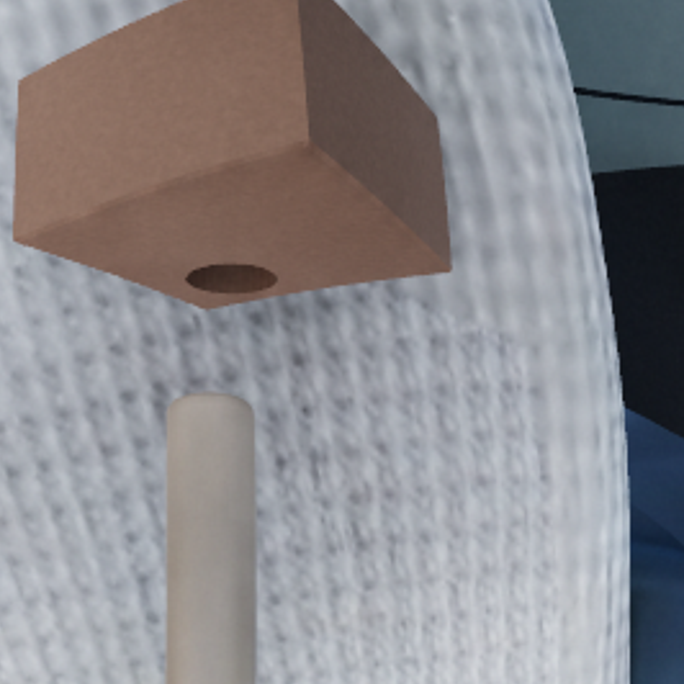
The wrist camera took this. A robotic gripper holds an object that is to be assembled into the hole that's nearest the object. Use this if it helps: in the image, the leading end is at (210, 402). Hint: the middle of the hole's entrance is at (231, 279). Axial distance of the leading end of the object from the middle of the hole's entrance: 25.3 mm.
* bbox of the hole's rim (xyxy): [186, 263, 277, 293]
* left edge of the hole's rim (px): (185, 279)
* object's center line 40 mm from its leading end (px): (210, 623)
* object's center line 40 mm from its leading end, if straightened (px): (211, 623)
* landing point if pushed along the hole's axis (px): (208, 272)
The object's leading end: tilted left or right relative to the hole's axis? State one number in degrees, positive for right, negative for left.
0
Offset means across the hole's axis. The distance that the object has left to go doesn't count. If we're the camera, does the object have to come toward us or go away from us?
away from us
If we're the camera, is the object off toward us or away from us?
toward us
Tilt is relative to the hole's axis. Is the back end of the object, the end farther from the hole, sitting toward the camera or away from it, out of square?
Toward the camera
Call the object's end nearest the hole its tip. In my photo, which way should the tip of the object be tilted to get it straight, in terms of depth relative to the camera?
Toward the camera
